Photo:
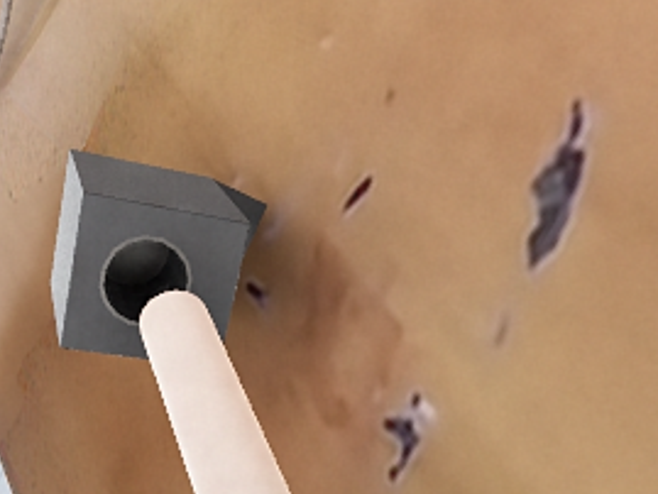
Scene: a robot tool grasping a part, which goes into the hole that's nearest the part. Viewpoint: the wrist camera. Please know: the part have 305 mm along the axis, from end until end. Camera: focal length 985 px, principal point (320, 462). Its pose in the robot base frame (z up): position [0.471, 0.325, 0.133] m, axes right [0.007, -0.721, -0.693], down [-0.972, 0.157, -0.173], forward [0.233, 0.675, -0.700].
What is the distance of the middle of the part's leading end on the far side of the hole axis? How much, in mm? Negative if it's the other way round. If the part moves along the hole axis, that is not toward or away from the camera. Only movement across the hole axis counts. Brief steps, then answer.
Leading end at (173, 321), hole at (146, 282)
Gap along the axis ≈ 15.6 mm
Pushed straight in, it lands at (160, 290)
Its miss has a component of 12.9 px away from the camera
Scale that way ≈ 5.77 px/mm
Offset = 12.9 / 5.77 = 2.2 mm
Final answer: 2.2
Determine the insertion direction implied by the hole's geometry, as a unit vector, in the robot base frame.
[0.64, 0.70, -0.32]
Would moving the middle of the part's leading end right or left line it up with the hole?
Left
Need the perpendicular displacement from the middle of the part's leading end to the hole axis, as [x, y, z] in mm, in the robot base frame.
[0.8, 0.5, 2.6]
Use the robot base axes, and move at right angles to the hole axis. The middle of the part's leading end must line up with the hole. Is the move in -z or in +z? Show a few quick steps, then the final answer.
Move right ≈ -1.6 mm, along [0.41, -0.66, -0.62]
Move away from the camera ≈ -2.2 mm, along [-0.65, 0.27, -0.71]
z: -1.6 × -0.62 + -2.2 × -0.71 = 2.6 mm
Final answer: +z
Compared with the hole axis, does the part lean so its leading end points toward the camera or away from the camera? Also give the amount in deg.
Toward, 9°
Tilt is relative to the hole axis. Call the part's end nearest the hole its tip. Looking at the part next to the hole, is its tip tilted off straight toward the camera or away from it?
Its tip is tilted off toward the camera.
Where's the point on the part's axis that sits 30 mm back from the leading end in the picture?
(220, 427)
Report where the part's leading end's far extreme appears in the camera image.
(185, 348)
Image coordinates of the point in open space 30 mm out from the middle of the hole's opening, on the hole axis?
(172, 345)
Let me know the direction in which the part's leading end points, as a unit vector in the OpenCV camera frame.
[-0.32, -0.58, 0.75]
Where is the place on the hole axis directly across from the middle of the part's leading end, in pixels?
(158, 312)
